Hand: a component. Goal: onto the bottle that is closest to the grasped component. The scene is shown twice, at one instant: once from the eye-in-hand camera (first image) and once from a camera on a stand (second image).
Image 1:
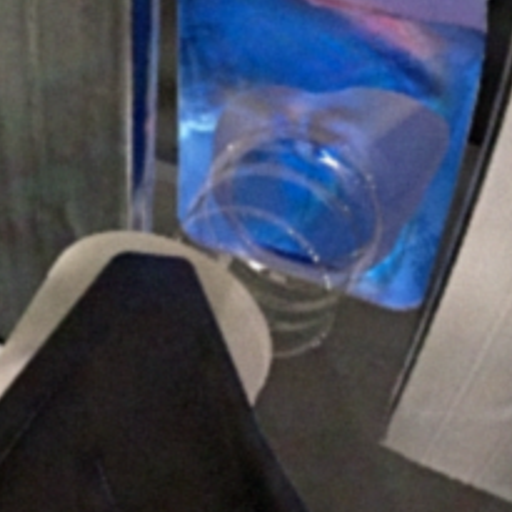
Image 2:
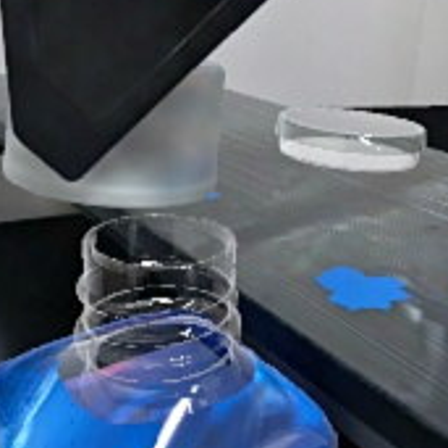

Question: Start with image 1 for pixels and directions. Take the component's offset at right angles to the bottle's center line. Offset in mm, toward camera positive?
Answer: -4.1 mm
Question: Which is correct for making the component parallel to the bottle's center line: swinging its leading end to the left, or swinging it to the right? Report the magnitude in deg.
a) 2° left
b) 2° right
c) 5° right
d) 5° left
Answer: c
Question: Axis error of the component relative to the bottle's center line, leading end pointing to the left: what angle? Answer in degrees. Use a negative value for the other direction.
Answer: 5
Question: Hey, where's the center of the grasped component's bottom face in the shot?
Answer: (157, 326)
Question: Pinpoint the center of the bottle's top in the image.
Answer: (247, 289)
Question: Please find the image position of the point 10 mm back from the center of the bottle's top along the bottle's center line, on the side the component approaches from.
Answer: (227, 325)
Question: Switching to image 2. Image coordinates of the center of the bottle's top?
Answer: (161, 237)
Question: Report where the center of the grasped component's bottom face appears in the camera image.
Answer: (115, 177)
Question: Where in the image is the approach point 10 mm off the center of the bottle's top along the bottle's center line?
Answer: (162, 194)
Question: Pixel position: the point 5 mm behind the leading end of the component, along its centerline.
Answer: (117, 153)
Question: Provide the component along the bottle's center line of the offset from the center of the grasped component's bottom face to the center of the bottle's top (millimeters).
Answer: 15.2 mm
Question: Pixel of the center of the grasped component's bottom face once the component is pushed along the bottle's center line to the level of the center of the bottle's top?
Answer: (116, 246)
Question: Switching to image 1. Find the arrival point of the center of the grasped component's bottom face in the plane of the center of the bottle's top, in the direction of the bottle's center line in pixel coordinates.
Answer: (192, 274)
